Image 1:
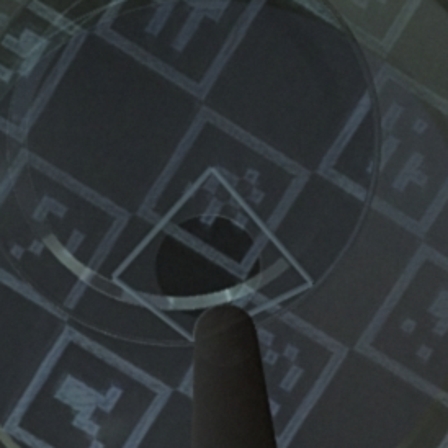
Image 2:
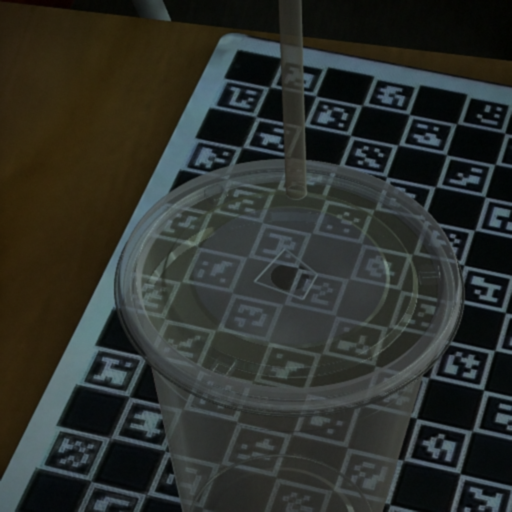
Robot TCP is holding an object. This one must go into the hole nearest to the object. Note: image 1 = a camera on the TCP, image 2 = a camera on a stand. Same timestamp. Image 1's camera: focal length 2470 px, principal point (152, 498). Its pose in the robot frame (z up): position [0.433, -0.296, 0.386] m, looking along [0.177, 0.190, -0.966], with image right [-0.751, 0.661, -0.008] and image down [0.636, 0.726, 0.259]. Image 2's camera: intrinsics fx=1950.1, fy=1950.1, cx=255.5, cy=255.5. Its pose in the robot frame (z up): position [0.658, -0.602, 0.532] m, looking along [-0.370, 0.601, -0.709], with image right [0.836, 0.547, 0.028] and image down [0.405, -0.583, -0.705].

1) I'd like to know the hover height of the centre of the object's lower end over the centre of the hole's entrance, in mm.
31.6

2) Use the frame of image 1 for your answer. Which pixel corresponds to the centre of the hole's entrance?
(218, 258)

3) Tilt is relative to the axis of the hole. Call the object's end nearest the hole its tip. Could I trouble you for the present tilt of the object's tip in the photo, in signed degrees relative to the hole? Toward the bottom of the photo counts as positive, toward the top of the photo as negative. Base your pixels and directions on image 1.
+4.1°

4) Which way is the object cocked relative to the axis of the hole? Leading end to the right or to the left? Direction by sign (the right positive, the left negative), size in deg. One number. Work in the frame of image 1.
0.7

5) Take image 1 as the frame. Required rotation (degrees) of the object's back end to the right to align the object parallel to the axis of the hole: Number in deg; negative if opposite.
0.7

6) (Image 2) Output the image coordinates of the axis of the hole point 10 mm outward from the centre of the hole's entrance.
(286, 248)

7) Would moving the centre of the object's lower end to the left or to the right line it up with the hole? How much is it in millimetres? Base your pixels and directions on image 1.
0.1 mm left

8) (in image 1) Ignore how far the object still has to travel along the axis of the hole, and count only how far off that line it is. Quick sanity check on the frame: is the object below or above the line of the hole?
Below

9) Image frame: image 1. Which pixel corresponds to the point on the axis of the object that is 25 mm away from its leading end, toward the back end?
(228, 372)

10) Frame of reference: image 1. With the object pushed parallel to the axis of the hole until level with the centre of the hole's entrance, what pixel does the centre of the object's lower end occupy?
(219, 276)

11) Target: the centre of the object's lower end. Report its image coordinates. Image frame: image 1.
(225, 335)

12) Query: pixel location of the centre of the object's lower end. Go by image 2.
(296, 192)

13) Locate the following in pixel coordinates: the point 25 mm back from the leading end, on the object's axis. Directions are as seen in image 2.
(294, 127)

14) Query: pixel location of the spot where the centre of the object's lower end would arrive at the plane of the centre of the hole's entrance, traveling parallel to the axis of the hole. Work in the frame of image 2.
(291, 271)

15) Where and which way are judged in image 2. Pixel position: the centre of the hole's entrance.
(285, 273)

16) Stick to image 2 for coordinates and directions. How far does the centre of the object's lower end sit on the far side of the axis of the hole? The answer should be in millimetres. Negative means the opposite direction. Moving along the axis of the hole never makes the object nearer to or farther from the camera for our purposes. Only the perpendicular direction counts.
0.7

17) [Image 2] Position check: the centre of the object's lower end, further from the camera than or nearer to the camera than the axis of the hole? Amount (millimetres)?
0.7 mm further

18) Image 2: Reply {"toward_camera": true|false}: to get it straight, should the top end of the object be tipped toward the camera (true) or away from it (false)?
{"toward_camera": false}

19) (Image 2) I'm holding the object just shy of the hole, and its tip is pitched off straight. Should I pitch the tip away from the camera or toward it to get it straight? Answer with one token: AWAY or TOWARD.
TOWARD
